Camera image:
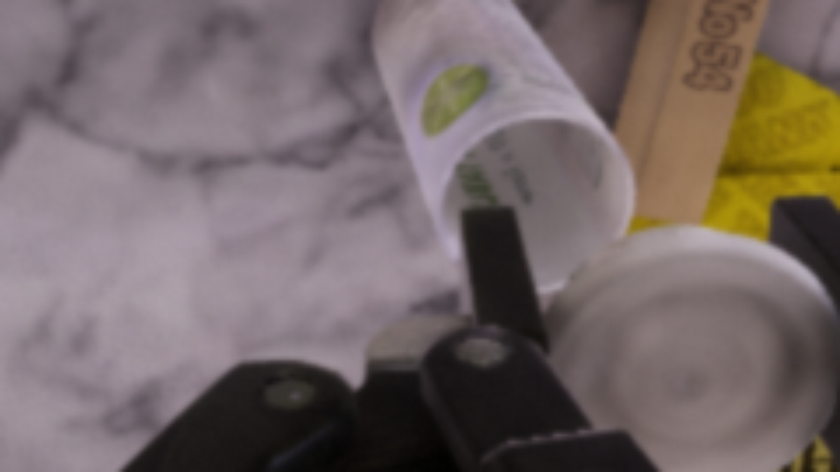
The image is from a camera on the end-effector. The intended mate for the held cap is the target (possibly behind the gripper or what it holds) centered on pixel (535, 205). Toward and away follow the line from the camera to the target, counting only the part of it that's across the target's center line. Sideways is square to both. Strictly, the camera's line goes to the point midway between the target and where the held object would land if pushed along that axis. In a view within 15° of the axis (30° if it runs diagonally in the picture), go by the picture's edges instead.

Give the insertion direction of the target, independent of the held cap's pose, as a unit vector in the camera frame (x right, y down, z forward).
[-0.11, -0.41, 0.91]

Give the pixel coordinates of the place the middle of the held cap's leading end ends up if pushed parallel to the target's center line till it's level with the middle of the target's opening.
(576, 180)

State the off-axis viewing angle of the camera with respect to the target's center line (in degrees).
29 deg

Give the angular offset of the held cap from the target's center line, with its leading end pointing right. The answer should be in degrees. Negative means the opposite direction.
+6

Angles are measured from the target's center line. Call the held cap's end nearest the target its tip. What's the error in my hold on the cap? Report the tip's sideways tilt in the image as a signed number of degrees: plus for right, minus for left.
6°

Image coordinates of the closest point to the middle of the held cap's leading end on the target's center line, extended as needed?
(614, 357)

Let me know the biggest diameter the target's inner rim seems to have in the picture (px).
192 px

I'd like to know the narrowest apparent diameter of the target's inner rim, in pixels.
165 px

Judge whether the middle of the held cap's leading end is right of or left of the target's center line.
Right

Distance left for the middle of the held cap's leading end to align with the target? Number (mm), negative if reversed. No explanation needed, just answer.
+7

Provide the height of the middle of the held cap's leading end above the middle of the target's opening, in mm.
41 mm

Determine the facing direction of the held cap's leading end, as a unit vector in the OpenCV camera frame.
[-0.01, -0.45, 0.89]

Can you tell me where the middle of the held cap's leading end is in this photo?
(666, 327)
